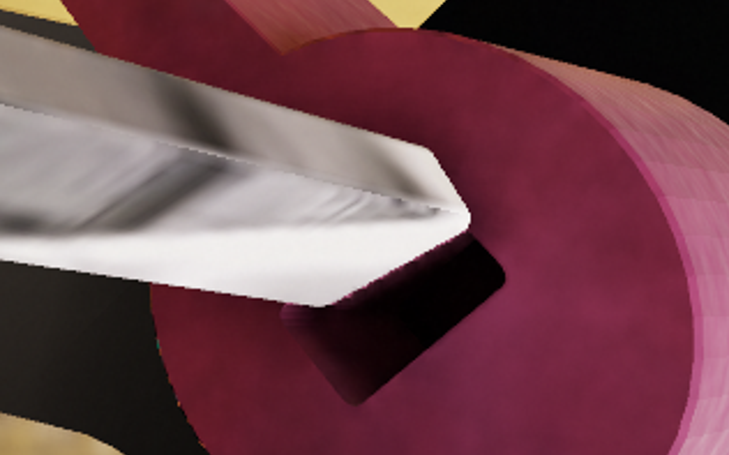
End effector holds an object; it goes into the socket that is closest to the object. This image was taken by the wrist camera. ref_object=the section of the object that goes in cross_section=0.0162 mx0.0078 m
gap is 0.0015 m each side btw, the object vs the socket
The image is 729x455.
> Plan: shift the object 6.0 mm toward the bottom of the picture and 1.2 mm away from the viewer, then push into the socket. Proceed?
Not yet. Tilt the object's back end 5° toward the bottom of the picture and 2° toward the viewer, pivoting on its leading end. Twist it 10° anticlockwise, as seen from its back end. Then make that move, and push it straight in.
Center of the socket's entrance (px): x=387, y=296
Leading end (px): x=382, y=228
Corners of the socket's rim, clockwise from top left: x=274, y=313, x=422, y=180, x=512, y=277, x=352, y=412
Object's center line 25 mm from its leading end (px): x=230, y=194
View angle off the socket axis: 24°
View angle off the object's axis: 26°
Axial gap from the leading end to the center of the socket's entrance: 2.5 mm
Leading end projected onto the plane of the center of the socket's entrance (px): x=395, y=229
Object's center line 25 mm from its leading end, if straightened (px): x=242, y=221
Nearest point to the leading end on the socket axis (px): x=374, y=296
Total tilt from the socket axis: 5°
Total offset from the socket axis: 6.1 mm
